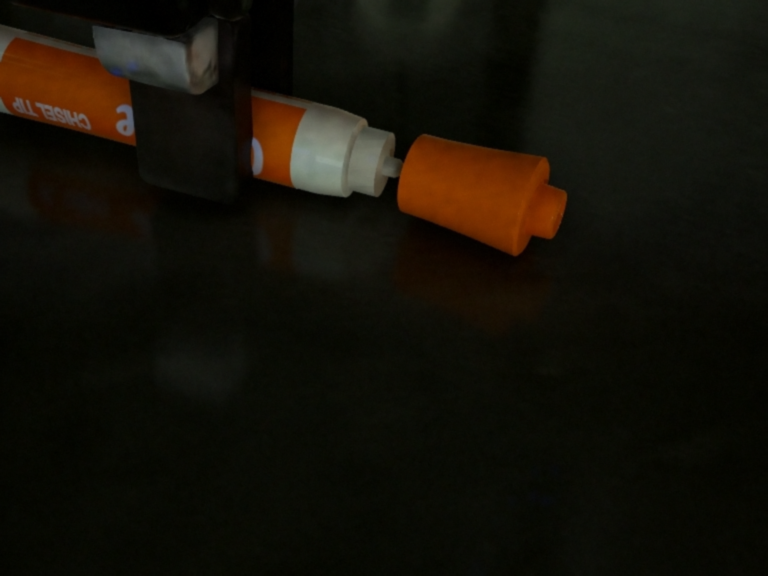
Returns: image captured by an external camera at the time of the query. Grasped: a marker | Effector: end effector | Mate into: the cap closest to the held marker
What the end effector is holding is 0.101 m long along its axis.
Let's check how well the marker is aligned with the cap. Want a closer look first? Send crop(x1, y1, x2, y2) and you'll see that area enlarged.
crop(230, 0, 520, 290)
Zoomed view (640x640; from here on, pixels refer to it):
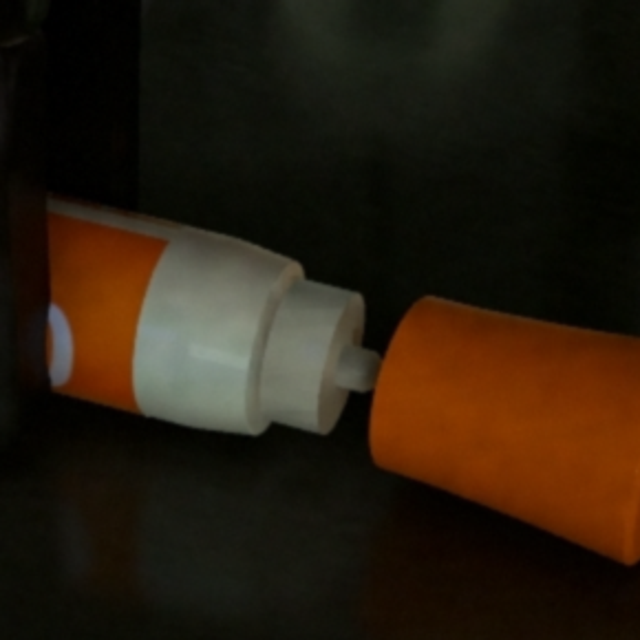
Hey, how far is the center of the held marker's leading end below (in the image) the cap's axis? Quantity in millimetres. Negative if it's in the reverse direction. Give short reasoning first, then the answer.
Leading end at (383, 375), cap at (407, 382)
Gap along the axis ≈ 2.2 mm
Pushed straight in, it lands at (407, 382)
Its miss has a component of 0.6 px toward the top of the picture
Scale that way ≈ 11.65 px/mm
Offset = 0.6 / 11.65 = 0.1 mm
=> -0.1
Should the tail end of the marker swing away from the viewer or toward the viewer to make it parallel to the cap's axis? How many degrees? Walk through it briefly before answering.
Leading end at (383, 375)
20 mm back along its center line: (170, 321)
If it were straight, that would be at (183, 317)
The difference has a component of 13.0 px toward the viewer
At about 4.88 px/mm, that's 13.0 / 4.88 = 2.7 mm
Its tail end leans asin(2.7 / 20) = 8° that way, so its leading end points away from the viewer
=> 8 degrees away
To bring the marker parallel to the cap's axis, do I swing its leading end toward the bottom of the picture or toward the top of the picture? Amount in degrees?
2 degrees down
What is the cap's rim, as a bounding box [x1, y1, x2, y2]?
[373, 304, 439, 459]
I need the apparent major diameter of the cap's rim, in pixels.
160
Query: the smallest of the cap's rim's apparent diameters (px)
50
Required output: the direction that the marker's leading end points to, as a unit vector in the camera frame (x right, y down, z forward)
[0.95, 0.27, -0.19]
